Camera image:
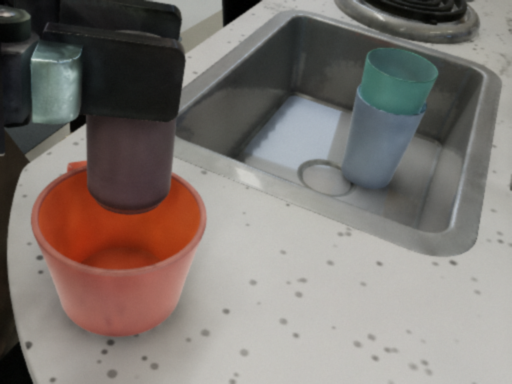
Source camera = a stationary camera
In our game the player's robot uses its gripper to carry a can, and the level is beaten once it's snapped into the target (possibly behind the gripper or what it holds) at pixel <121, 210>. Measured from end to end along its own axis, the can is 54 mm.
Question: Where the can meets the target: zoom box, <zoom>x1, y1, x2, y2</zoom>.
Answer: <zoom>0, 30, 300, 330</zoom>
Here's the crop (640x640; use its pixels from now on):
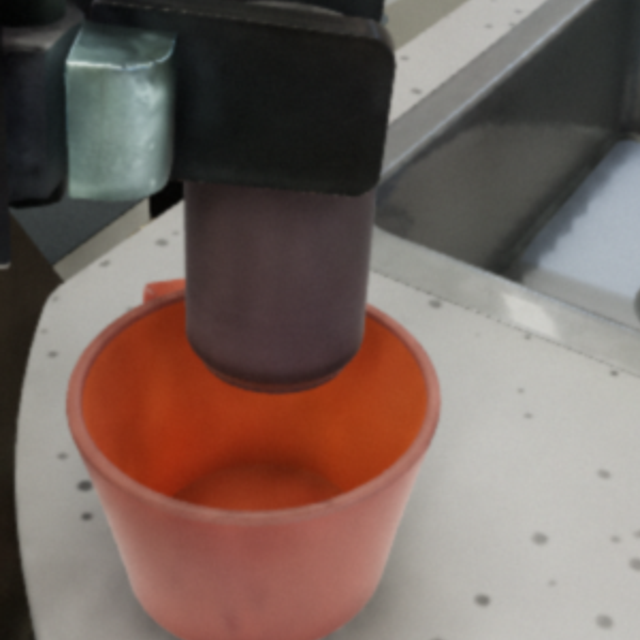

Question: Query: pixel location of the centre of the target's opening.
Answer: (260, 384)

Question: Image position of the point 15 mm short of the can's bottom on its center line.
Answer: (278, 271)

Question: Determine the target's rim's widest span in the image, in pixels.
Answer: 345

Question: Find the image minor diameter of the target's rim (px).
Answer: 222

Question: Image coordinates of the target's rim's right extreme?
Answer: (427, 385)

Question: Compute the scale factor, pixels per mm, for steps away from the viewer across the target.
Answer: 4.1

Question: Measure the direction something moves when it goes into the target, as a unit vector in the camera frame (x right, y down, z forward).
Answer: [-0.15, 0.77, 0.62]

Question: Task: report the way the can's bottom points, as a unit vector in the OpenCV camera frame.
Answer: [-0.16, 0.80, 0.57]

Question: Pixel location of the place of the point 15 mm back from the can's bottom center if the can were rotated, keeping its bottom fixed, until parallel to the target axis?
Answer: (276, 274)

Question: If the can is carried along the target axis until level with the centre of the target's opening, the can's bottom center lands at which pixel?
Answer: (275, 364)

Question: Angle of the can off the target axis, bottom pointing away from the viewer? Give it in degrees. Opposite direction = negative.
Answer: -3.0

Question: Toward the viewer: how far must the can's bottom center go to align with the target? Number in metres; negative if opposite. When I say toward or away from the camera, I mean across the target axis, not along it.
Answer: +0.0052

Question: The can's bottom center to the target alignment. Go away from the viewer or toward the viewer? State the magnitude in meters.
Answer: 0.0052 m toward

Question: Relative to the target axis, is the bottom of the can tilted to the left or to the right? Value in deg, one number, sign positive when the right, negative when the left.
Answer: -1.2

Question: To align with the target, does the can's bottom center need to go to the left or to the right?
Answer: Left

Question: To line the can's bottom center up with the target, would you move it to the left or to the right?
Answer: Left
